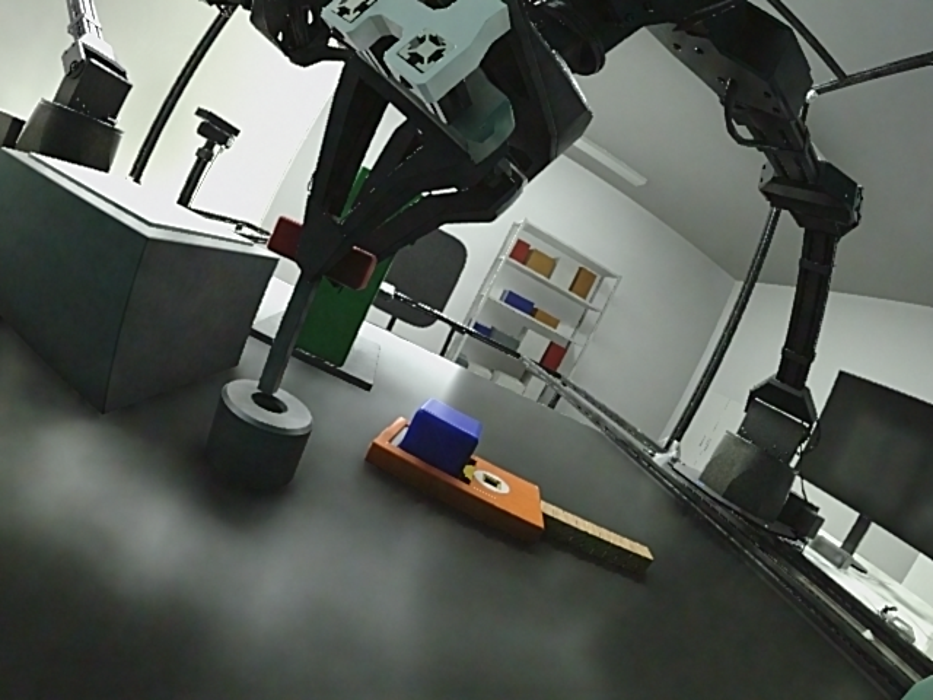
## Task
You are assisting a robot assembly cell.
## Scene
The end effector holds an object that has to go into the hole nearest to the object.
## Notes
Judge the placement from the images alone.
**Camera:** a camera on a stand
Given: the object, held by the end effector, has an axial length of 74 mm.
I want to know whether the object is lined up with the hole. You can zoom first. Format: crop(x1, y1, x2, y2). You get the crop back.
crop(180, 310, 330, 460)
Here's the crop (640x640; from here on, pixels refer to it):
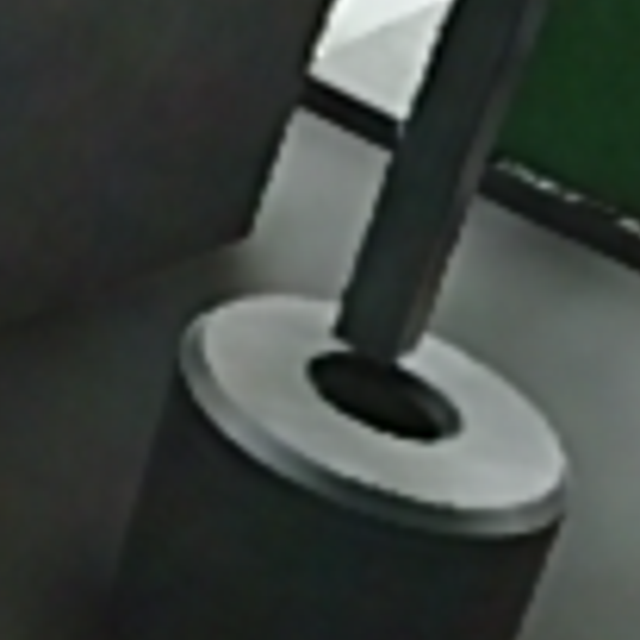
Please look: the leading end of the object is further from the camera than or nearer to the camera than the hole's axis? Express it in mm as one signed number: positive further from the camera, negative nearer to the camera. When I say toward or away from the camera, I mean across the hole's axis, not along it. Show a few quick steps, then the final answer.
Lower end at (373, 345), hole at (385, 396)
Gap along the axis ≈ 1.7 mm
Pushed straight in, it lands at (367, 359)
Its miss has a component of 27.8 px further from the camera
Scale that way ≈ 3.84 px/mm
Offset = 27.8 / 3.84 = 7.2 mm
So: 7.2
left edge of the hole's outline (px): (311, 365)
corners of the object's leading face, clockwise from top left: (326, 337), (356, 319), (419, 352), (390, 371)
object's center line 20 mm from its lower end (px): (433, 173)
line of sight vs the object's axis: 68°
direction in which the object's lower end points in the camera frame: [-0.43, 0.89, 0.12]
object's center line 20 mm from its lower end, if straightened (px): (437, 174)
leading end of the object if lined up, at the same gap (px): (390, 381)
